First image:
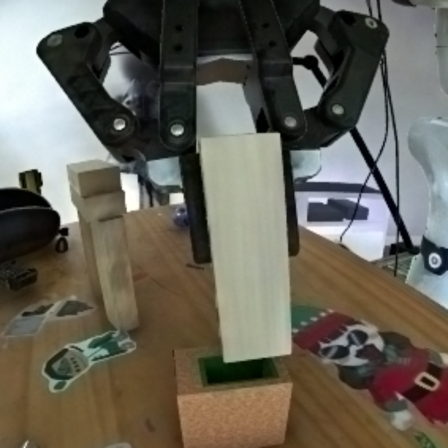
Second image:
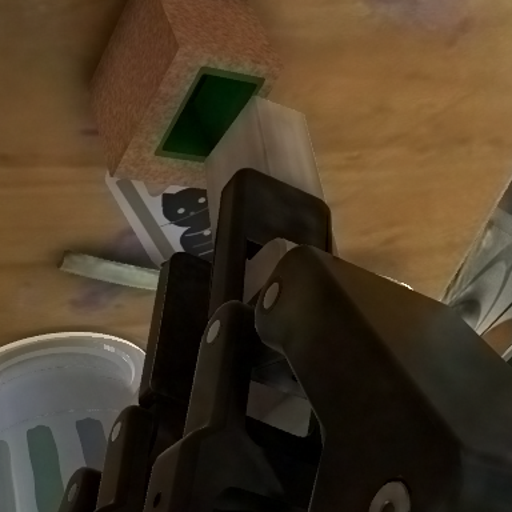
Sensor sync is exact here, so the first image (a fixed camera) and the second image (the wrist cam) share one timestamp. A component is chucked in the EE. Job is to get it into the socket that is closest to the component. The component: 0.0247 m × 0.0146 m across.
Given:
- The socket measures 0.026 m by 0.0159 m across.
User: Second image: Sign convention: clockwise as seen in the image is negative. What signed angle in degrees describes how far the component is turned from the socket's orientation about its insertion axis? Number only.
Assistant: -3.2
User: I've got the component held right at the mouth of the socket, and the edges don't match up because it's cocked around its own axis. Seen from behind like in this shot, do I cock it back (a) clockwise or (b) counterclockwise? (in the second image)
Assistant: b
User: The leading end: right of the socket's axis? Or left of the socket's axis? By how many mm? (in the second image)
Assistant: 8 mm right
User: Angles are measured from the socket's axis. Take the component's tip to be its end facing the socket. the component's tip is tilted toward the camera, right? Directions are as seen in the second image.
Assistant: no
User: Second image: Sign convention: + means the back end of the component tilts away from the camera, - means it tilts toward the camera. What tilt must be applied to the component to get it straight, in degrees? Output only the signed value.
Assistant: +4.9
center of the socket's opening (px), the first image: (237, 367)
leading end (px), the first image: (255, 350)
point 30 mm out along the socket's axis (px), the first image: (238, 301)
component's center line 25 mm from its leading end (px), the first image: (250, 285)
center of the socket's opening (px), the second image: (208, 117)
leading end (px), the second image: (252, 138)
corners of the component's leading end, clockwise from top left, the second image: (252, 93), (304, 112), (252, 178), (202, 162)
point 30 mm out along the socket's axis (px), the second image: (244, 204)
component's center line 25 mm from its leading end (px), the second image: (266, 214)
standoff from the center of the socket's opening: 12 mm
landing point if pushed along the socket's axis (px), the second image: (238, 105)
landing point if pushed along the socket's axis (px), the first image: (253, 375)
